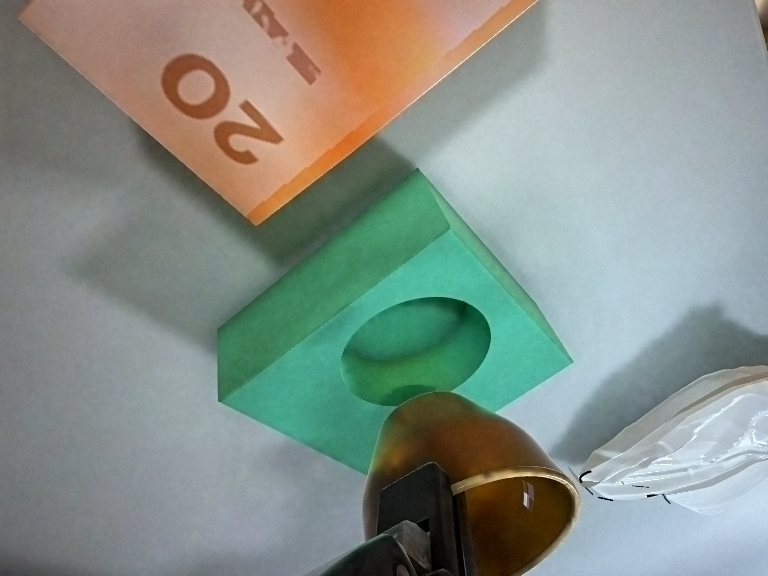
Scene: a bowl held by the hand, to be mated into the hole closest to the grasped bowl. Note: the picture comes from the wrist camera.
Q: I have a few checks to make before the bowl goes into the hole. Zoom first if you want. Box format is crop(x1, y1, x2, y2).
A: crop(180, 196, 560, 576)
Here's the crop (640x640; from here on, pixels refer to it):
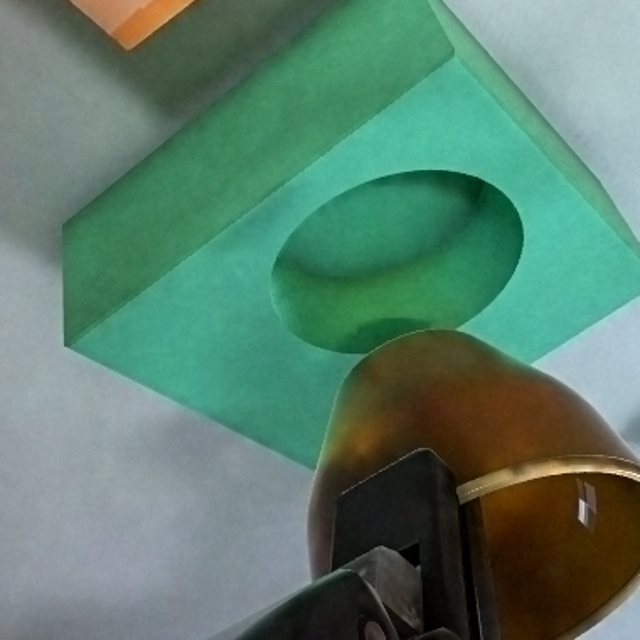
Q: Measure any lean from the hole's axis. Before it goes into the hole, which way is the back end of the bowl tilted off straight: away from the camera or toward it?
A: The back end is tilted 2.0° toward the camera.
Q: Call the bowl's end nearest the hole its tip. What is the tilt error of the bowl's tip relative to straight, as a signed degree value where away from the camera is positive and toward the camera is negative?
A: +2.0°
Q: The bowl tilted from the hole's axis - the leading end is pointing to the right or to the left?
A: left
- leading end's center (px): (410, 382)
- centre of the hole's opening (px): (399, 269)
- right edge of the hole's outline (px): (522, 225)
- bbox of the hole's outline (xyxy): [270, 169, 523, 353]
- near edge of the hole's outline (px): (369, 180)
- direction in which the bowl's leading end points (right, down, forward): [-0.29, -0.58, 0.76]
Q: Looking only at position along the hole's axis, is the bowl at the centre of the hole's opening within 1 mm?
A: no
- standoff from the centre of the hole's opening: 33.5 mm
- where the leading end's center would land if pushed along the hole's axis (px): (374, 276)
